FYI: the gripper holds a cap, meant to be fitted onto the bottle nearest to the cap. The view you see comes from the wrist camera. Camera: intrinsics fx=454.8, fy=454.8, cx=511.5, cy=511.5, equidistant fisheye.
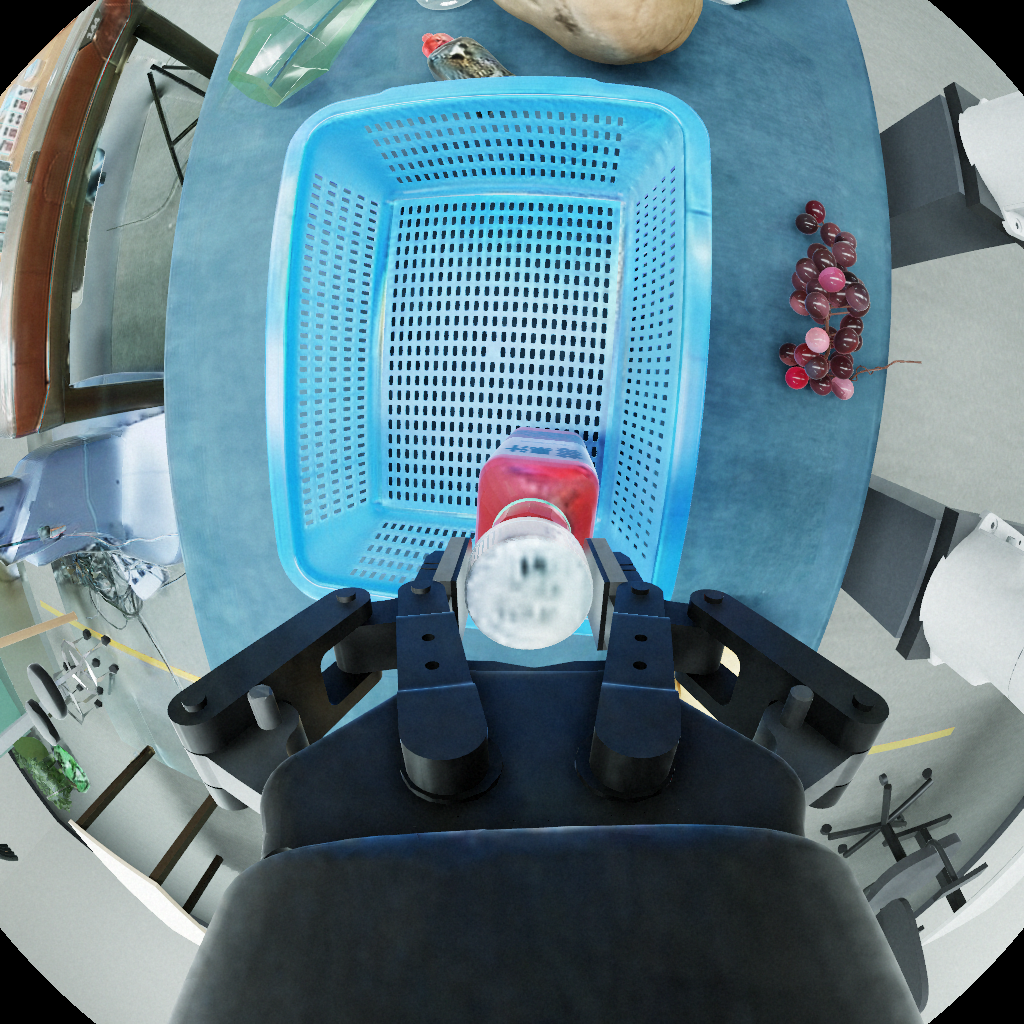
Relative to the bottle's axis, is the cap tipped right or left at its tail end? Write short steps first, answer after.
Leading end at [527, 574]
10 mm back along its center line: [528, 587]
If it were straight, that would be at [525, 587]
The difference has a component of 3.3 px right
At about 3.21 px/mm, that's 3.3 / 3.21 = 1.0 mm
Its tail end leans asin(1.0 / 10) = 6° that way, so its leading end points left
Answer: Right
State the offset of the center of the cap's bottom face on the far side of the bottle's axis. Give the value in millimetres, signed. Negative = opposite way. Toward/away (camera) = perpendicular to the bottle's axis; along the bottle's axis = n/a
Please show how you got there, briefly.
Leading end at [527, 574], bottle at [528, 553]
Gap along the axis ≈ 28.6 mm
Pushed straight on, it lands at [533, 543]
Its miss has a component of 11.0 px to the near side
Scale that way ≈ 2.36 px/mm
Offset = 11.0 / 2.36 = 4.7 mm
Answer: -4.7
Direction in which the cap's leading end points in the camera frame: [0.01, -0.29, 0.96]
